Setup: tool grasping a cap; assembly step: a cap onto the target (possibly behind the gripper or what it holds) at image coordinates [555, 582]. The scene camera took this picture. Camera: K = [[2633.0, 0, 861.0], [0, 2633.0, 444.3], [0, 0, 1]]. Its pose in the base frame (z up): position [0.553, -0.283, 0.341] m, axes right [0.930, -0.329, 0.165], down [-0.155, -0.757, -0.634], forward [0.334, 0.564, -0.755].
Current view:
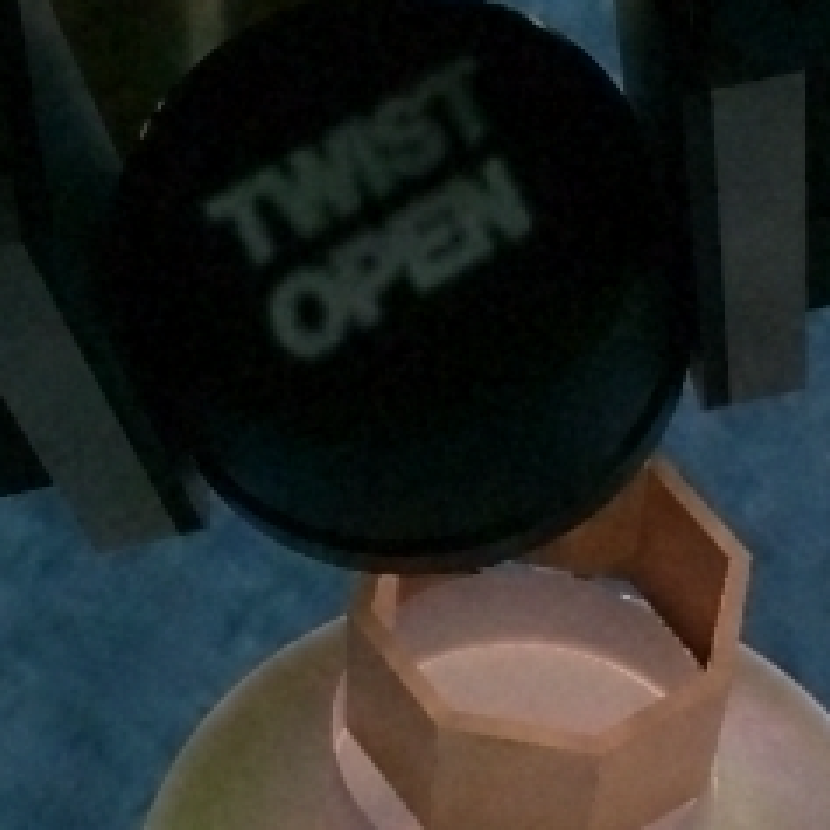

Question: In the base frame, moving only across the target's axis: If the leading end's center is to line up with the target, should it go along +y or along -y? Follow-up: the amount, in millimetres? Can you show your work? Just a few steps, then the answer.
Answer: Move right ≈ 9.5 mm, along [0.95, -0.32, 0.00]
Move farther from the camera ≈ -5.7 mm, along [0.32, 0.95, 0.00]
y: 9.5 × -0.32 + -5.7 × 0.95 = -8.5 mm
Answer: -y, 8.5 mm
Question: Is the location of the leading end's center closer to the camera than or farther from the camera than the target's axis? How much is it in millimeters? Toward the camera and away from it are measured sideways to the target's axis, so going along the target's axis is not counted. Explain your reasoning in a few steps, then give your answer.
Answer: Leading end at (429, 337), target at (555, 582)
Gap along the axis ≈ 16.9 mm
Pushed straight on, it lands at (419, 503)
Its miss has a component of 66.7 px farther from the camera
Scale that way ≈ 11.81 px/mm
Offset = 66.7 / 11.81 = 5.6 mm
Answer: Farther, 5.6 mm
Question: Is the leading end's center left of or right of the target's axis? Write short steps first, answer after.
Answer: Leading end at (429, 337), target at (555, 582)
Gap along the axis ≈ 16.9 mm
Pushed straight on, it lands at (419, 503)
Its miss has a component of 143.0 px left
Scale that way ≈ 14.99 px/mm
Offset = 143.0 / 14.99 = 9.5 mm
Answer: Left
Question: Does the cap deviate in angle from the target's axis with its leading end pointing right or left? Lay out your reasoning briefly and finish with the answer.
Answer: Leading end at (429, 337)
10 mm back along its center line: (406, 257)
If it were straight, that would be at (436, 226)
The difference has a component of 26.2 px left
At about 16.97 px/mm, that's 26.2 / 16.97 = 1.5 mm
Its upper end leans asin(1.5 / 10) = 9° that way, so its leading end points right
Answer: Right
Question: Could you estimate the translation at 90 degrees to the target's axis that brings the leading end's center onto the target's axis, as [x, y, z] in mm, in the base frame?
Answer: [7.2, -8.4, 0.0]
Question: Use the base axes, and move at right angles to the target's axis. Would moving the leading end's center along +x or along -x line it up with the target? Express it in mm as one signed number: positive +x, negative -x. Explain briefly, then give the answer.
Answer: Move right ≈ 9.5 mm, along [0.95, -0.32, 0.00]
Move farther from the camera ≈ -5.7 mm, along [0.32, 0.95, 0.00]
x: 9.5 × 0.95 + -5.7 × 0.32 = 7.2 mm
Answer: 7.2
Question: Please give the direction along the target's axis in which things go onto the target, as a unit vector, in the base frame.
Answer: [0.00, 0.00, -1.00]
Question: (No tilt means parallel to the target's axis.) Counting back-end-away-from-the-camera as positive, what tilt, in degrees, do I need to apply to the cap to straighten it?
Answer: 14 degrees
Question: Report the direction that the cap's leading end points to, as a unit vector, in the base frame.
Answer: [0.22, 0.17, -0.96]
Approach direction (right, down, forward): [-0.17, 0.63, 0.76]
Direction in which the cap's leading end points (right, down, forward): [-0.01, 0.44, 0.90]
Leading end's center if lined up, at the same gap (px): (576, 420)
